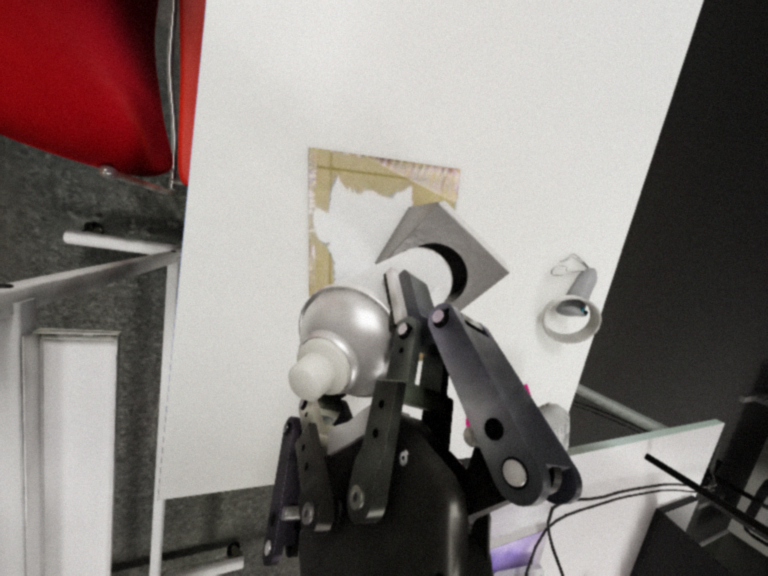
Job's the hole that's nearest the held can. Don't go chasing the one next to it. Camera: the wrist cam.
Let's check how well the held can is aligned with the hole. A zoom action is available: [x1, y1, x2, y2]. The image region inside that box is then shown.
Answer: [230, 190, 530, 490]
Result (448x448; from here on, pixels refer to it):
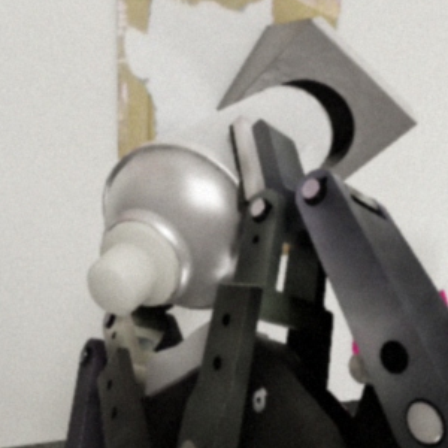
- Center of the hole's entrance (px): (303, 128)
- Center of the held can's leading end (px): (282, 133)
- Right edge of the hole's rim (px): (354, 133)
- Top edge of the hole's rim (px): (306, 79)
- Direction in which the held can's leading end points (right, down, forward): [0.38, -0.27, 0.88]
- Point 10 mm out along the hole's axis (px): (300, 133)
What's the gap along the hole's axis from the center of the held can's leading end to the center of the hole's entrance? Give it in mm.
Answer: Can't tell exactly at this size: roughly 0 to 11 mm. A closer look would help.
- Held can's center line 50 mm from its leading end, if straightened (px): (264, 160)
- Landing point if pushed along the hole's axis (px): (284, 131)
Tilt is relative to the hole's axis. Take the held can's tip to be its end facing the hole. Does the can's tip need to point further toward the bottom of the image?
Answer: No
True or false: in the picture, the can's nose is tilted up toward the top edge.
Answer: False
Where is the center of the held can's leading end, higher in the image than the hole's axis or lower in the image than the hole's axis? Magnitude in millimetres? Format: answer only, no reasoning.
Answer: Lower, 3.6 mm
